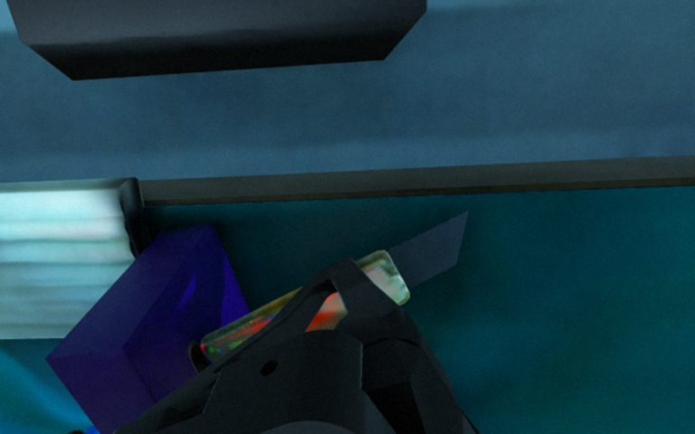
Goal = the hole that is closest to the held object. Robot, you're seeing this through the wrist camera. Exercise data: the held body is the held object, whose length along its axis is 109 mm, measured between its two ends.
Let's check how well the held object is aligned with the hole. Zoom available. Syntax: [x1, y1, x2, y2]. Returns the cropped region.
[140, 134, 440, 434]
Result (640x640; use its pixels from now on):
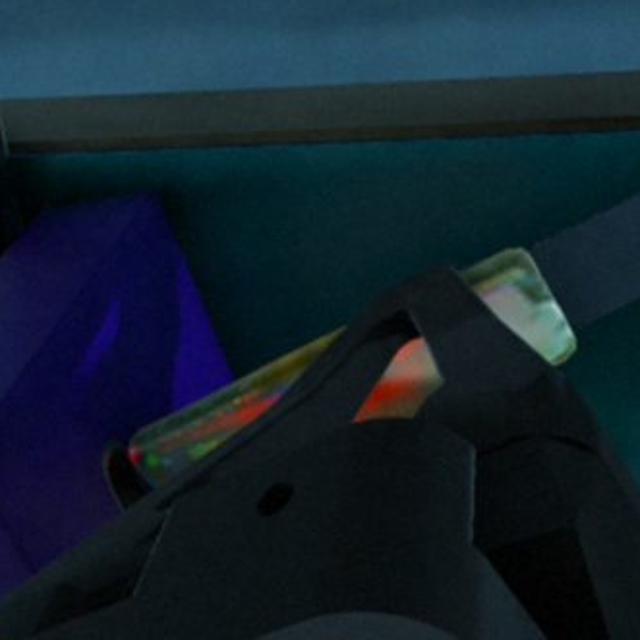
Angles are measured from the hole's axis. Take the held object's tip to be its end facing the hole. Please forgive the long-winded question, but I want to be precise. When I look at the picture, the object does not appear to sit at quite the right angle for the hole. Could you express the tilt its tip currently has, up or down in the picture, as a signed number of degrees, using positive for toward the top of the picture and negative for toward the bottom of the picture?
-17°
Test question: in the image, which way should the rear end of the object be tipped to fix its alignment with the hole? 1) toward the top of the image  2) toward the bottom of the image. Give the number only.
2
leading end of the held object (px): (163, 487)
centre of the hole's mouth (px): (137, 506)
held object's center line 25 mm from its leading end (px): (285, 427)
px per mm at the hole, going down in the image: 5.9
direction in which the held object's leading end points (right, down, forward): [-0.89, 0.46, 0.10]
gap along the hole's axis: 5.1 mm
